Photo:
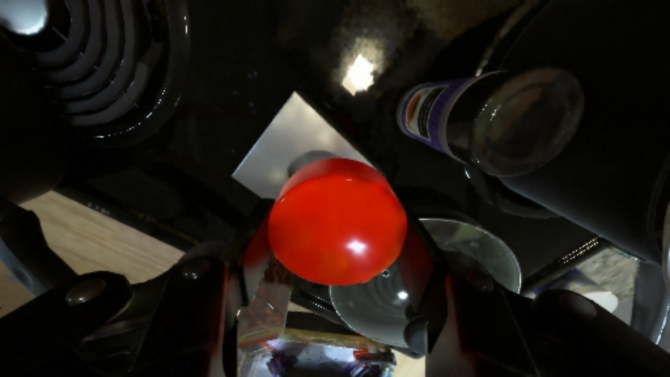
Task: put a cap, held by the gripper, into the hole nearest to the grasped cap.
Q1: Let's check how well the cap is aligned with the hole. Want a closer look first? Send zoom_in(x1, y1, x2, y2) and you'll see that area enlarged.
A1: zoom_in(230, 70, 450, 290)
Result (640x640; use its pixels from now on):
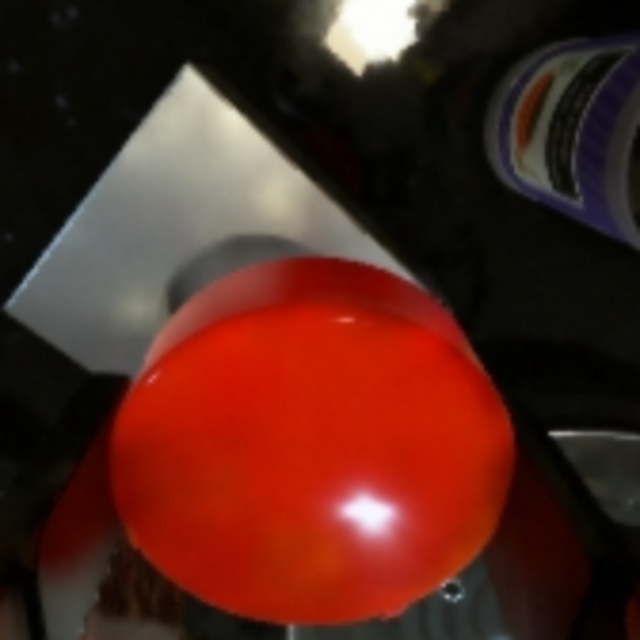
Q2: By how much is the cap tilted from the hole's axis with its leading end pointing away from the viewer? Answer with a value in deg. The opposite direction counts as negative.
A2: -0.5
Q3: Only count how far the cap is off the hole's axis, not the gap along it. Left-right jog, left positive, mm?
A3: 13 mm
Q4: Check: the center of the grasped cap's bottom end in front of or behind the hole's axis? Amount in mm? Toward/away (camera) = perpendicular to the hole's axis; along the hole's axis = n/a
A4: In front, 17 mm
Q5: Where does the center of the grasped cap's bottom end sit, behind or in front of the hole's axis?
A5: In front
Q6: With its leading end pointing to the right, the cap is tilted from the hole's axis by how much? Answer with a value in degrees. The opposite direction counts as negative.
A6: -0.4
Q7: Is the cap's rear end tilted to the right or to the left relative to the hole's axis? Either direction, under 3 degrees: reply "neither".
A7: neither
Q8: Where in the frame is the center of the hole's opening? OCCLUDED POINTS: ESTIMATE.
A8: x=256, y=326
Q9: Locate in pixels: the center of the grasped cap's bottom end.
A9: x=309, y=406
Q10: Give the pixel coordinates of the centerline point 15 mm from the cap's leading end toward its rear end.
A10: x=309, y=459
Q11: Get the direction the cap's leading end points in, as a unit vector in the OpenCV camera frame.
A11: [0.00, -0.43, 0.90]
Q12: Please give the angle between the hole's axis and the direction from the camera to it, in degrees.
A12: 23.5 degrees
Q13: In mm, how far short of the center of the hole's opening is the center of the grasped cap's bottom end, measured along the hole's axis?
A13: Hard to tell from this far: roughly 59 to 77 mm. A closer look would help.
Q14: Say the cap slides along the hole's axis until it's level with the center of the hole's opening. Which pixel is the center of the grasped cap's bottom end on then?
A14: x=308, y=278
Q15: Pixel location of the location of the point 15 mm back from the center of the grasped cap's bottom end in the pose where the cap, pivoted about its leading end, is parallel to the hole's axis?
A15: x=309, y=459
